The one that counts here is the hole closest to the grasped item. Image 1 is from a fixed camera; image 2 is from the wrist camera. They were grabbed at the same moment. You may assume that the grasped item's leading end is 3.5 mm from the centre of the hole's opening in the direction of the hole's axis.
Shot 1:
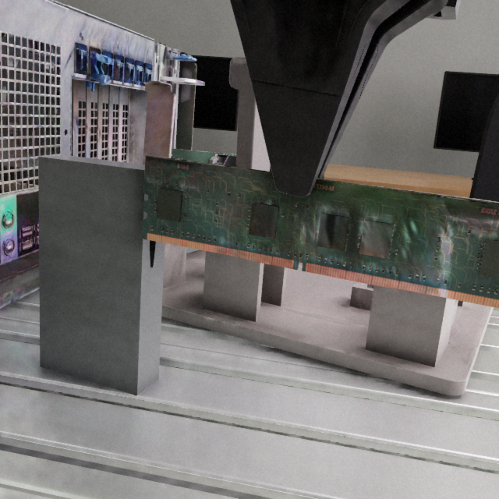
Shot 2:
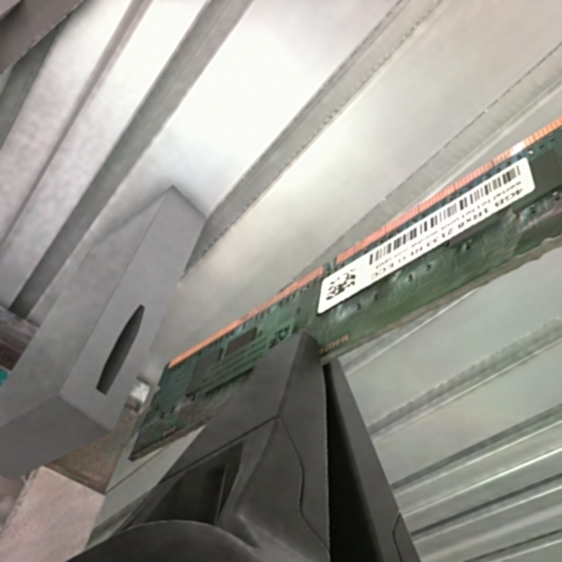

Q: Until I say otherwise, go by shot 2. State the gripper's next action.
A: Swing the grasped item's back end 3° toward the bottom of the picture, pivoting on its leading end. Shift the grasped item 18.4 mm toward the top of the picture and 5.5 mm further from the camera. Then slide it straight in.

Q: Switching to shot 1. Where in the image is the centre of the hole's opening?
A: [153, 228]

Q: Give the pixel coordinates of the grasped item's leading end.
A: [144, 197]

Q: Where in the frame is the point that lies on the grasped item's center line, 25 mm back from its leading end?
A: [206, 207]

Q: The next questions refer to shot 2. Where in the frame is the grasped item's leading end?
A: [149, 410]

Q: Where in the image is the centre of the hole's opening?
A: [123, 345]

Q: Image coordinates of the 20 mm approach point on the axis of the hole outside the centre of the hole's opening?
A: [170, 317]

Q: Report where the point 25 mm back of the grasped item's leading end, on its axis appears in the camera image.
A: [212, 374]

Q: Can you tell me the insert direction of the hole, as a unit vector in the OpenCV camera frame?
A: [-0.73, 0.41, 0.54]

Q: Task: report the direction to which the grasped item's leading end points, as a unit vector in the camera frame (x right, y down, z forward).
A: [-0.71, 0.45, 0.54]

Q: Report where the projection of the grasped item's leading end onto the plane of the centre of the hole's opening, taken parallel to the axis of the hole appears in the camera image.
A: [141, 414]

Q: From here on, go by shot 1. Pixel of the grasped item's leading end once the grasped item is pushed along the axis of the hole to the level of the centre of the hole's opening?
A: [135, 196]

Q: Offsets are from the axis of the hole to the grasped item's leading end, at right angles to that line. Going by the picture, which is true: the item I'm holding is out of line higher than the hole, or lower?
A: higher

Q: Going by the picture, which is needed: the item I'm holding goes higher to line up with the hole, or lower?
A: lower
